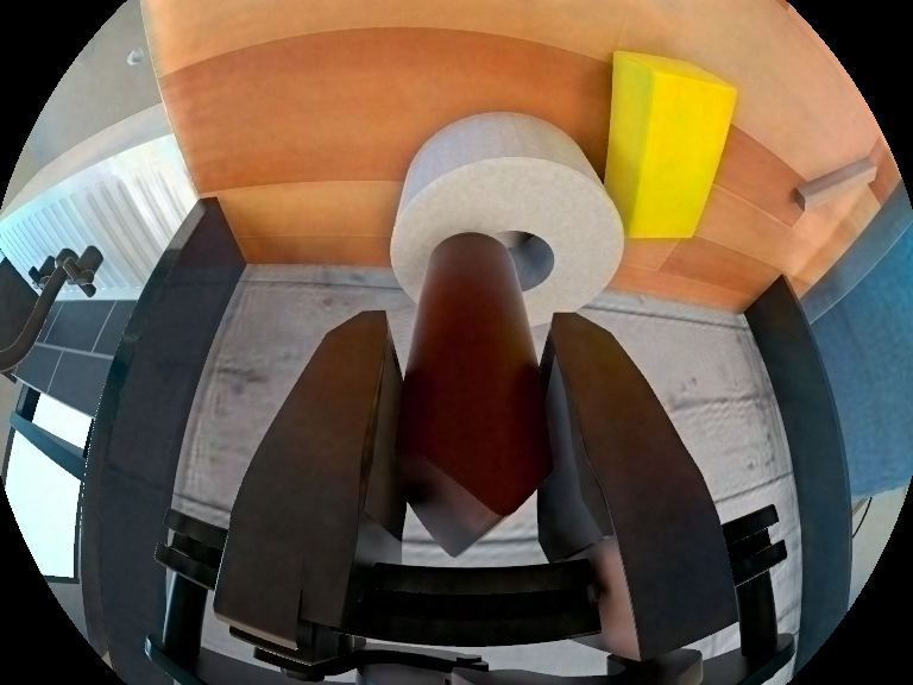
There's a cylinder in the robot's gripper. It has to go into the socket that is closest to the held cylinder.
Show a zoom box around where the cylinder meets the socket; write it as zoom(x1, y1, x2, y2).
zoom(240, 60, 740, 560)
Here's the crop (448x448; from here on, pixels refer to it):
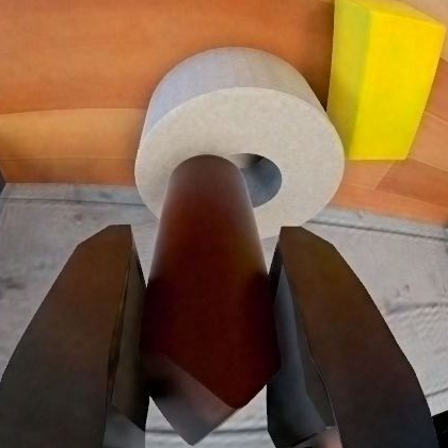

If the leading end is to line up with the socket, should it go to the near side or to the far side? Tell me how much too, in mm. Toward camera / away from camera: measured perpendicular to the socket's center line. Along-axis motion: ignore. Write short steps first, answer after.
Leading end at [206, 190], socket at [242, 184]
Gap along the axis ≈ 6.5 mm
Pushed straight in, it lands at [206, 176]
Its miss has a component of 10.0 px to the near side
Scale that way ≈ 1.97 px/mm
Offset = 10.0 / 1.97 = 5.1 mm
Answer: far side, 5.1 mm

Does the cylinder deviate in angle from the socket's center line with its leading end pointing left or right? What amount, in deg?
left, 1 deg

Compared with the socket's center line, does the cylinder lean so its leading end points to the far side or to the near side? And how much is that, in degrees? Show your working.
If it were straight, the cylinder would be seen about 46° from end-on
It's seen about 30° from end-on
Its back end leans 46 - 30 = 16° to the near side, so its leading end points to the far side
Answer: far side, 16 deg

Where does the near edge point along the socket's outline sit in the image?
[241, 153]

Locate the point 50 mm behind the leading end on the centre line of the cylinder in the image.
[208, 311]

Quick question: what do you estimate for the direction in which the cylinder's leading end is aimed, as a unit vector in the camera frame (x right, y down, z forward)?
[0.02, -0.67, 0.74]

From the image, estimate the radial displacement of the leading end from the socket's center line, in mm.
13.5 mm
